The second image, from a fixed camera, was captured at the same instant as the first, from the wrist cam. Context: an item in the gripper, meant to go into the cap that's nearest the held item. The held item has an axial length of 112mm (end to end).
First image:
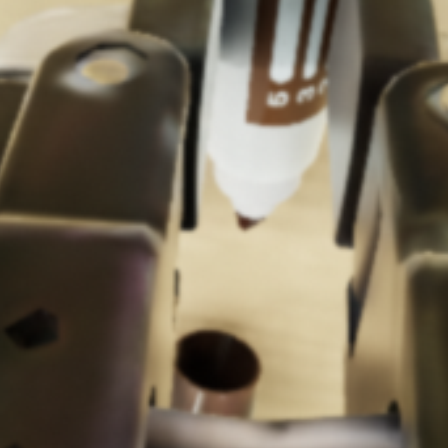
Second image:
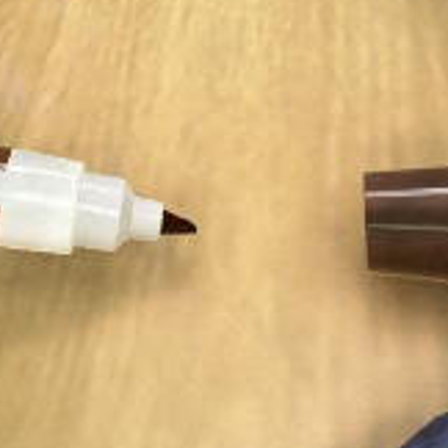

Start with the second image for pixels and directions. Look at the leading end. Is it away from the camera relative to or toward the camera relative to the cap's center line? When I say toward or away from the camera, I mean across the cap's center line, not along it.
Away
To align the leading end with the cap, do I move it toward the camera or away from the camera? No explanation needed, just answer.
Toward
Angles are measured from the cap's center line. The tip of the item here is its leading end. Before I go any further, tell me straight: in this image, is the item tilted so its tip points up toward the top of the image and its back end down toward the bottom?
No
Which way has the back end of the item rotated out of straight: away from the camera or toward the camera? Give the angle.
Toward the camera, 17°
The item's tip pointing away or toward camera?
away
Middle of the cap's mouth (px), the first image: (216, 360)
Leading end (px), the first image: (253, 224)
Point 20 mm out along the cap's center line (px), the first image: (240, 268)
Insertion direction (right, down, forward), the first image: [-0.25, 0.75, 0.62]
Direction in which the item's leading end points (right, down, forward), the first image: [-0.12, 0.53, 0.84]
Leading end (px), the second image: (198, 228)
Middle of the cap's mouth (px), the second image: (365, 222)
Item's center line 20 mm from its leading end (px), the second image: (81, 209)
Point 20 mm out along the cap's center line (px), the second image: (234, 219)
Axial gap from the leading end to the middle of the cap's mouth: 26.4 mm
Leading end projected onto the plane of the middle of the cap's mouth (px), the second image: (366, 233)
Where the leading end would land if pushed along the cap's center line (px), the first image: (220, 349)
